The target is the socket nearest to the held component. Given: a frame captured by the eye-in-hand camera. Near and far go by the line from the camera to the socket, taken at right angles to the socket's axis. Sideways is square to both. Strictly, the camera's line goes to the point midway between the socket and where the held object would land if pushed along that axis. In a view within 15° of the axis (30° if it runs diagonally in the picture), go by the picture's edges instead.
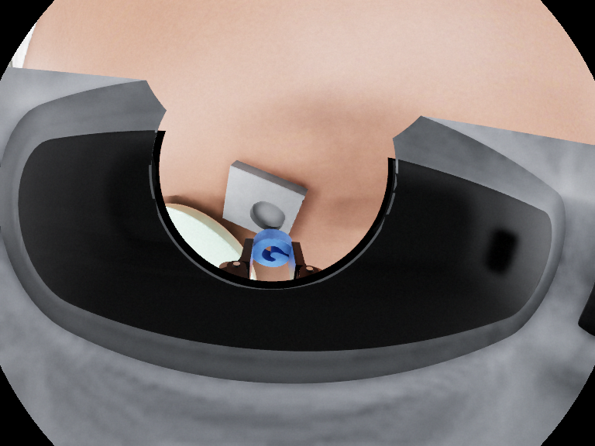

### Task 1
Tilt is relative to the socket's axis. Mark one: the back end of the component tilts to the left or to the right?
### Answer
right

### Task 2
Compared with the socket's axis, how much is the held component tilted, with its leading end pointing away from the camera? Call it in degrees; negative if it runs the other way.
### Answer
9

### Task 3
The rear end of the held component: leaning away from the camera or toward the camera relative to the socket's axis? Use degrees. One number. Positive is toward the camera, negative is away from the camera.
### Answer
9

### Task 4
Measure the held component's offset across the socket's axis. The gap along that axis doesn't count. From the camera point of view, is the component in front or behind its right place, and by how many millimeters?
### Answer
In front, 8.4 mm
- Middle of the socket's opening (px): (267, 216)
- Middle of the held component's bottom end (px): (272, 243)
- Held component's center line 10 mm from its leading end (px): (271, 251)
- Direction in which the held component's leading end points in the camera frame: [-0.07, -0.60, 0.79]
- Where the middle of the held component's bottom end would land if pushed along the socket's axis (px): (284, 218)
